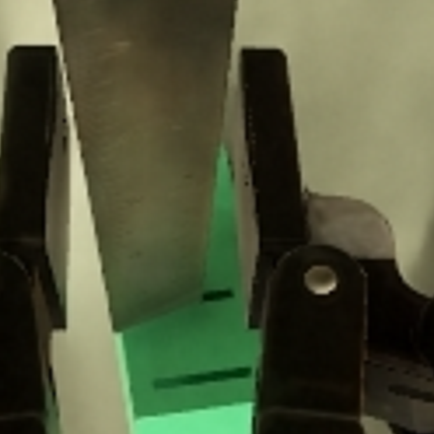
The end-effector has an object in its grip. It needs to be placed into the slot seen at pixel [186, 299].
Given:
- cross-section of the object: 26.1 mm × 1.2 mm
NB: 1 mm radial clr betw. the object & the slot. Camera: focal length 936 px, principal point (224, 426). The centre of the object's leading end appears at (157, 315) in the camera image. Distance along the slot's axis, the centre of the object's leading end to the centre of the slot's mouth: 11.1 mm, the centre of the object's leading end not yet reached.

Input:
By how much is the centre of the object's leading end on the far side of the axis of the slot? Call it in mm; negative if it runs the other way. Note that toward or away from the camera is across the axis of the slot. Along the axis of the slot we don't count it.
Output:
-13.2
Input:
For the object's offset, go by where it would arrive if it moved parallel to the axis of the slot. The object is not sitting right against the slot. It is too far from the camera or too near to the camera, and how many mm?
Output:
Too near to the camera, by 13.2 mm.
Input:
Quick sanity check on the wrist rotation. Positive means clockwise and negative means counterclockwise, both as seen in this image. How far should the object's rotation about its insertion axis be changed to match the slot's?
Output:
13.4°
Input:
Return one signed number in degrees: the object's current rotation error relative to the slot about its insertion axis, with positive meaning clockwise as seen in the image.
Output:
-13.4
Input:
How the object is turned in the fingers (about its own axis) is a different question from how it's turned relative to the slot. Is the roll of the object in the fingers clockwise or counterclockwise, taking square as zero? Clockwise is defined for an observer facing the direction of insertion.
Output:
counterclockwise
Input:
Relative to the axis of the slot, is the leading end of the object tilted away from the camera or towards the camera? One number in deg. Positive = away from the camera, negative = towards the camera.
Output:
15.6
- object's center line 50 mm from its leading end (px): (156, 245)
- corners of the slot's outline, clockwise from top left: (137, 301), (232, 288), (234, 297), (139, 310)
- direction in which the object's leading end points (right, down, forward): [-0.06, 0.20, 0.98]
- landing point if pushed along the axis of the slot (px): (158, 337)
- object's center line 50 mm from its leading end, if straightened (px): (155, 192)
